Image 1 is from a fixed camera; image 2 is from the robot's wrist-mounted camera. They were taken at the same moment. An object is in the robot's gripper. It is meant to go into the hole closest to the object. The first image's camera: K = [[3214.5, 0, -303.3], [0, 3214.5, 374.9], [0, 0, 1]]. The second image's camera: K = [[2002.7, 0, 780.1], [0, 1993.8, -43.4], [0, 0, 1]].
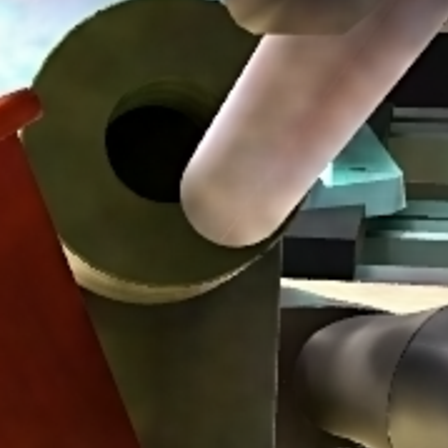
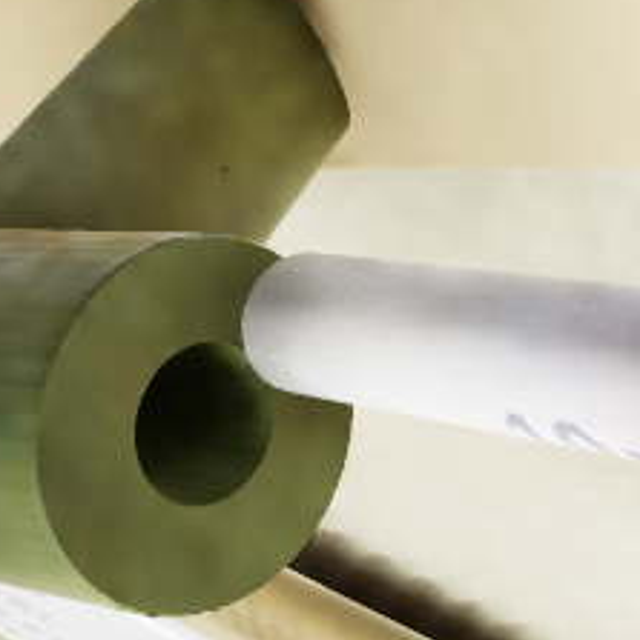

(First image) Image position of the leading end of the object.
(234, 193)

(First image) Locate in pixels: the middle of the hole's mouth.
(169, 139)

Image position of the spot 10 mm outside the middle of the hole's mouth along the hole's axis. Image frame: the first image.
(178, 126)

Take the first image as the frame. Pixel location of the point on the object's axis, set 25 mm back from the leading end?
(282, 124)

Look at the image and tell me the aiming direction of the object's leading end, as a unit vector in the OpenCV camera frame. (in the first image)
[0.03, 0.13, 0.99]

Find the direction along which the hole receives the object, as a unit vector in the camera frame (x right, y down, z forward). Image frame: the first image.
[0.08, 0.03, 1.00]

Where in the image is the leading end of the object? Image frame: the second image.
(299, 320)

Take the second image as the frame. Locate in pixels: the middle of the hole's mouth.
(206, 423)

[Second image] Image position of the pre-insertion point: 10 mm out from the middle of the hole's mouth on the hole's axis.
(309, 436)

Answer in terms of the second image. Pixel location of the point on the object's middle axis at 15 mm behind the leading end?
(447, 342)

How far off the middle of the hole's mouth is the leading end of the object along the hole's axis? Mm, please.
8 mm

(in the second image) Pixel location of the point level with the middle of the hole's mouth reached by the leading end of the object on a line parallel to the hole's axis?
(222, 315)

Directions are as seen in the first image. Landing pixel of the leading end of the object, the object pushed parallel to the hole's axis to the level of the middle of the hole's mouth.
(225, 202)

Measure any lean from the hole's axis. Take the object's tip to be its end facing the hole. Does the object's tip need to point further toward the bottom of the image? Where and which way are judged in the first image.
No

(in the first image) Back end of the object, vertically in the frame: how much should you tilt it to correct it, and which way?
6°, down

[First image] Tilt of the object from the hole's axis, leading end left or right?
left

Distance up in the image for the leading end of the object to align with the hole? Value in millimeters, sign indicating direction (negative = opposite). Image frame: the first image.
+5

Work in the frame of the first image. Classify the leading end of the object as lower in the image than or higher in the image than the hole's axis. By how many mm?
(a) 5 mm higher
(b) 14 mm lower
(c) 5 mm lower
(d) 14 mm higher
c
